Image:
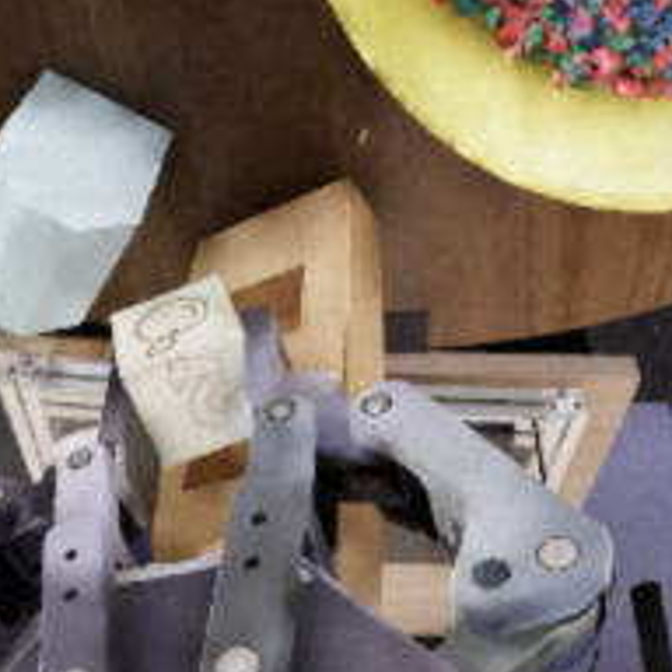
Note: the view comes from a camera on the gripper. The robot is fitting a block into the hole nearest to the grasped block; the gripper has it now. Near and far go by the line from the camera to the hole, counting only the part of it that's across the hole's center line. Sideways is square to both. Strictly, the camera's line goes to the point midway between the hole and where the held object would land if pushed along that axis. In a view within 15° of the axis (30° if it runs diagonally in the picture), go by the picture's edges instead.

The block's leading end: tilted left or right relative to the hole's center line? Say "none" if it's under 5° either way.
Left

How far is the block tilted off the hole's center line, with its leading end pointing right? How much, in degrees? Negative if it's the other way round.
-14.6

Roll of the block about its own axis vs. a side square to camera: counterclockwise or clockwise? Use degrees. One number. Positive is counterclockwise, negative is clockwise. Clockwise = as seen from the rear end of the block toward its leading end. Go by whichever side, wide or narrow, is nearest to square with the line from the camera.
-3.8

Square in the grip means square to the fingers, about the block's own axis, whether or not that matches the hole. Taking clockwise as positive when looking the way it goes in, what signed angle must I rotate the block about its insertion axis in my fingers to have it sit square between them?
11.3°

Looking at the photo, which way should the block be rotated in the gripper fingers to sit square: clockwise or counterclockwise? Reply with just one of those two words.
clockwise

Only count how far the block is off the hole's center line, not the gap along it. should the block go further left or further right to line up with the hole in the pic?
further right

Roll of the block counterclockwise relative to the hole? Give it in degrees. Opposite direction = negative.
22.9

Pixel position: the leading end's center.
(211, 413)

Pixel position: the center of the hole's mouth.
(239, 432)

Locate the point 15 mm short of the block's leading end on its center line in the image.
(191, 369)

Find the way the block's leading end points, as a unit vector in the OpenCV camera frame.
[0.32, 0.83, 0.46]

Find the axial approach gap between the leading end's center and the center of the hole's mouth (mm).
11.7

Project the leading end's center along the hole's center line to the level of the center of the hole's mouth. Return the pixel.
(234, 440)

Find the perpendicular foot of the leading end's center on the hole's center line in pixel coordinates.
(215, 406)
